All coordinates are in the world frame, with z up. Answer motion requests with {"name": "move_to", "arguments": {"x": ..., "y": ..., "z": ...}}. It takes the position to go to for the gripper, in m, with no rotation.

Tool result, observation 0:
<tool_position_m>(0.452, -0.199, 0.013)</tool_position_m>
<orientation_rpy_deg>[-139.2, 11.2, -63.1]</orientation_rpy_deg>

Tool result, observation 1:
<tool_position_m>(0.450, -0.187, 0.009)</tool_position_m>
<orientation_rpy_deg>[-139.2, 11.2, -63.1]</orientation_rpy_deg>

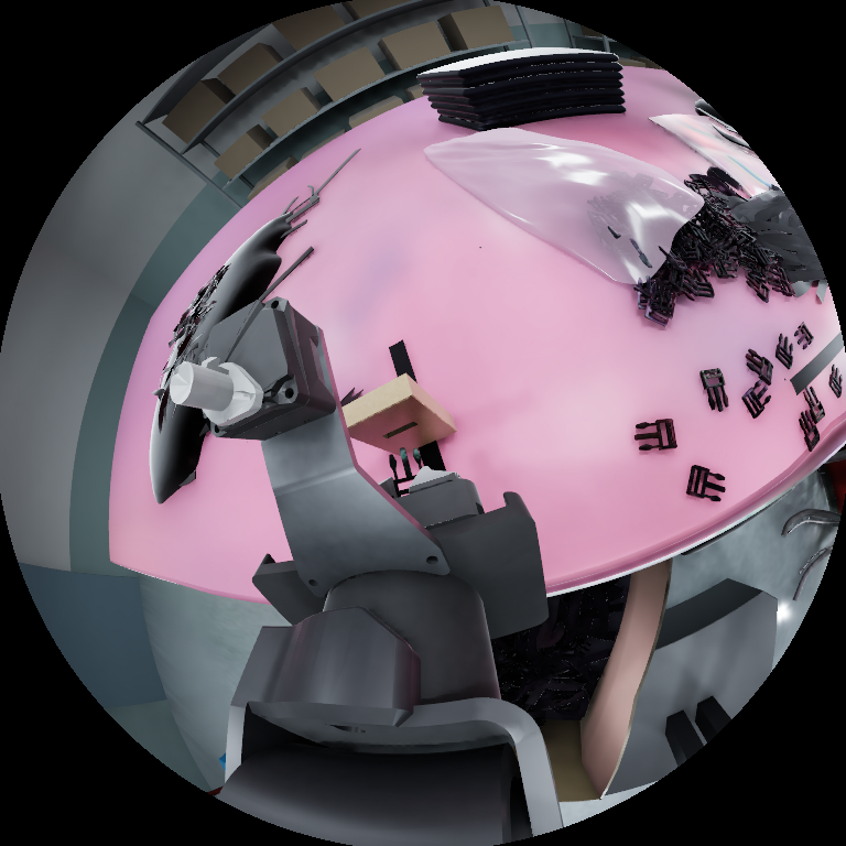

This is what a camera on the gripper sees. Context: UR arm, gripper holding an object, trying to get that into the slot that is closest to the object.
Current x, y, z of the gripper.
(0.450, -0.187, 0.009)

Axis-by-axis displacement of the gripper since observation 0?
(-0.002, 0.012, -0.004)

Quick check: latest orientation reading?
[-139.2, 11.2, -63.1]

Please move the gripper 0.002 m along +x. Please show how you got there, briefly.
Now at (0.450, -0.187, 0.009)
Move by (0.002, 0.000, 0.000)
x: 0.450 + 0.002 = 0.452
y: -0.187 + 0.000 = -0.187
z: 0.009 + 0.000 = 0.009
=> {"name": "move_to", "arguments": {"x": 0.452, "y": -0.187, "z": 0.009}}
